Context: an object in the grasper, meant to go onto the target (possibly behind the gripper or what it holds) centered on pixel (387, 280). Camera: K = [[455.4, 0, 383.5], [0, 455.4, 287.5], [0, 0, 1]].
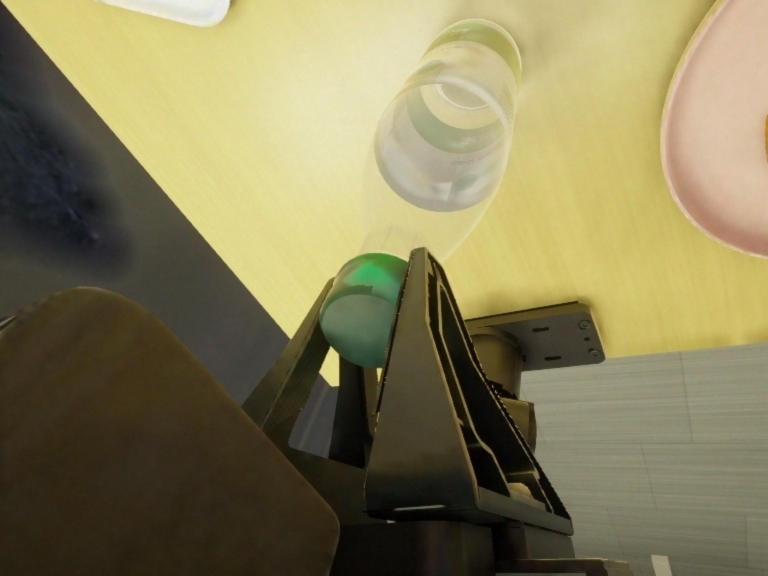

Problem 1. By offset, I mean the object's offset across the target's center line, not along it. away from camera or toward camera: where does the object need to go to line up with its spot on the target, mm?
toward camera, 2.4 mm
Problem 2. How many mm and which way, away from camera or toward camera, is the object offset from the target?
2.4 mm away from the camera.
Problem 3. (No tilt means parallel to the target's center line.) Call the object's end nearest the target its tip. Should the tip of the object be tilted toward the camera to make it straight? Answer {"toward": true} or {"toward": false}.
{"toward": true}
